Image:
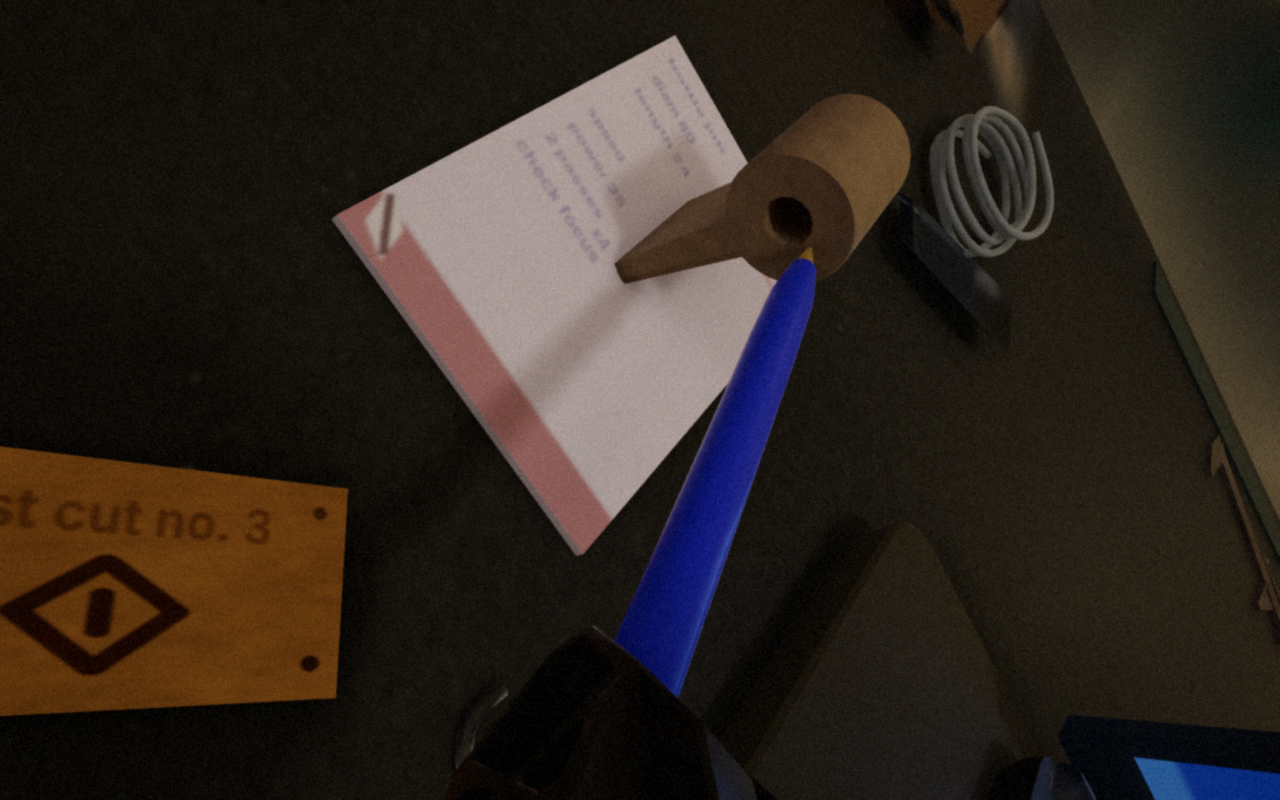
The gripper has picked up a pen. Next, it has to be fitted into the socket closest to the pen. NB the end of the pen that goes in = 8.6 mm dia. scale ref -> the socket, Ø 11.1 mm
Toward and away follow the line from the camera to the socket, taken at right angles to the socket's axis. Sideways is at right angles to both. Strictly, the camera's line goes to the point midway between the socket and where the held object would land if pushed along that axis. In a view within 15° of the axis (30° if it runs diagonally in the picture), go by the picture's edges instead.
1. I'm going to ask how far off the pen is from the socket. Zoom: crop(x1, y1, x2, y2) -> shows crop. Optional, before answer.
crop(760, 150, 940, 330)
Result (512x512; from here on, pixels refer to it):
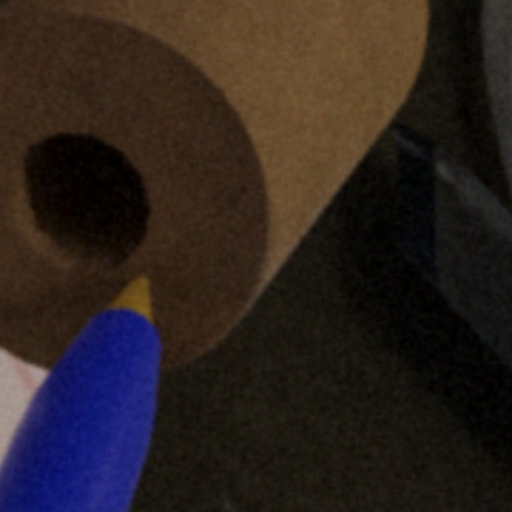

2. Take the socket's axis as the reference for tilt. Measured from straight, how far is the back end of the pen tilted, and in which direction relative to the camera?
7°, toward the camera

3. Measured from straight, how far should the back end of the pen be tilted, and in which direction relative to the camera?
7°, away from the camera

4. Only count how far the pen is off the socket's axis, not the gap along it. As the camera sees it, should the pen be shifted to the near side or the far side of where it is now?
the near side

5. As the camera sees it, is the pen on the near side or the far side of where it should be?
the far side
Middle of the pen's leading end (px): (141, 282)
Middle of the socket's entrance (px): (78, 204)
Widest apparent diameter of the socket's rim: 149 px
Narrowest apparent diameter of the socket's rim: 129 px
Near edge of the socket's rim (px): (122, 152)
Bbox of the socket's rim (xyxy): [9, 133, 149, 273]
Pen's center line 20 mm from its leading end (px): (93, 404)
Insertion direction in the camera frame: [0.48, -0.54, 0.69]
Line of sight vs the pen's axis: 26°

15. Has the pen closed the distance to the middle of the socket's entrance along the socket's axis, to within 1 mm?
Yes
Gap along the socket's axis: 0.5 mm
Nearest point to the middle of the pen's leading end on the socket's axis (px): (75, 206)
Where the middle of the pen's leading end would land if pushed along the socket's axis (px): (143, 279)
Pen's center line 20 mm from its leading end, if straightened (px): (40, 402)
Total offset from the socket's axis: 7.5 mm
